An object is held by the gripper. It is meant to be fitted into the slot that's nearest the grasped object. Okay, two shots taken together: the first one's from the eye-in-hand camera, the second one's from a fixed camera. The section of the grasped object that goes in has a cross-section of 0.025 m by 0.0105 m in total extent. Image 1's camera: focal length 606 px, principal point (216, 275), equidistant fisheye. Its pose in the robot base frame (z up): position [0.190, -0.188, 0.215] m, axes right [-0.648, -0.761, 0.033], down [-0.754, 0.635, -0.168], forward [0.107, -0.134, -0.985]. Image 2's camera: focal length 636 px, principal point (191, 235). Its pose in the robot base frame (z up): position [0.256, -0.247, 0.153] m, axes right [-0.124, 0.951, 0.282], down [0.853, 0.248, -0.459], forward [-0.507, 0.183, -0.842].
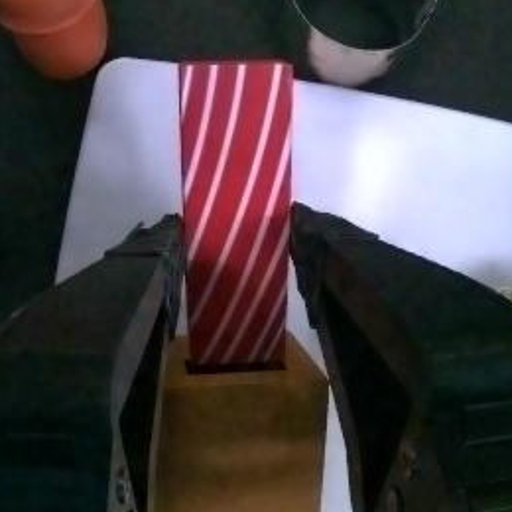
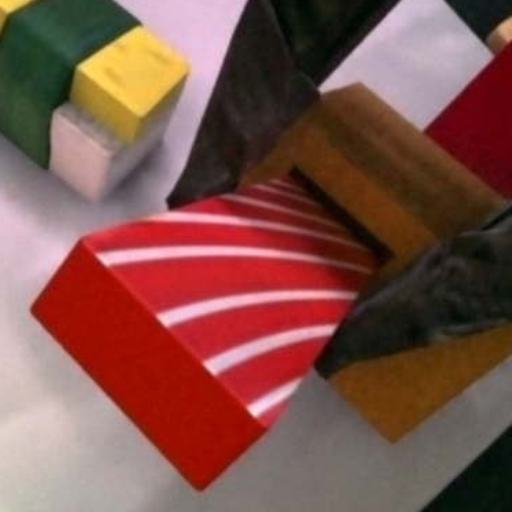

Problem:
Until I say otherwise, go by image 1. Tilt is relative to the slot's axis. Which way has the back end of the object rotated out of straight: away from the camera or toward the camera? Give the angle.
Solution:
Toward the camera, 13°

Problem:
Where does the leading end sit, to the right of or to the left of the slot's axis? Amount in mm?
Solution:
0.2 mm right

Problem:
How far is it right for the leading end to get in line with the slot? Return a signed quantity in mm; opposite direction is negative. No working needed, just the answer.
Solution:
-0.2

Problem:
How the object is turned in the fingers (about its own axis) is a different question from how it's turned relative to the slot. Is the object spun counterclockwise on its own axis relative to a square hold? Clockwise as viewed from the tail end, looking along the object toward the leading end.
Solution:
yes

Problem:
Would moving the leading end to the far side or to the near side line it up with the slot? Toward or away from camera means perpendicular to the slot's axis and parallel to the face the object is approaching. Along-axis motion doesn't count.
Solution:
near side
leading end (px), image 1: (235, 354)
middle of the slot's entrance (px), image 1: (234, 364)
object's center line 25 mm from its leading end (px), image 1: (235, 269)
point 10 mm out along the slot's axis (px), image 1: (235, 329)
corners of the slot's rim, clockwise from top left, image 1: (183, 359), (278, 354), (288, 369), (187, 375)
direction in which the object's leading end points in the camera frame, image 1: [0.01, 0.90, 0.43]
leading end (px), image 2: (317, 234)
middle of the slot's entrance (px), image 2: (326, 229)
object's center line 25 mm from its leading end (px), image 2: (283, 258)
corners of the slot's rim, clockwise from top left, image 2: (294, 164), (395, 254), (357, 292), (263, 206)
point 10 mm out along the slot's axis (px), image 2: (306, 244)
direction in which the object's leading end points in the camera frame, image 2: [0.40, -0.16, 0.90]
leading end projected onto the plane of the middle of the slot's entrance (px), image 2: (322, 230)
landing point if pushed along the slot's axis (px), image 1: (235, 363)

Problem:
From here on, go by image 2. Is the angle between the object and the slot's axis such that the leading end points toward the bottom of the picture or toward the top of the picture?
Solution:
down

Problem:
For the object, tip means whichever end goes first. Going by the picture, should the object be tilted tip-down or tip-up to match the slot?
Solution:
tip-up
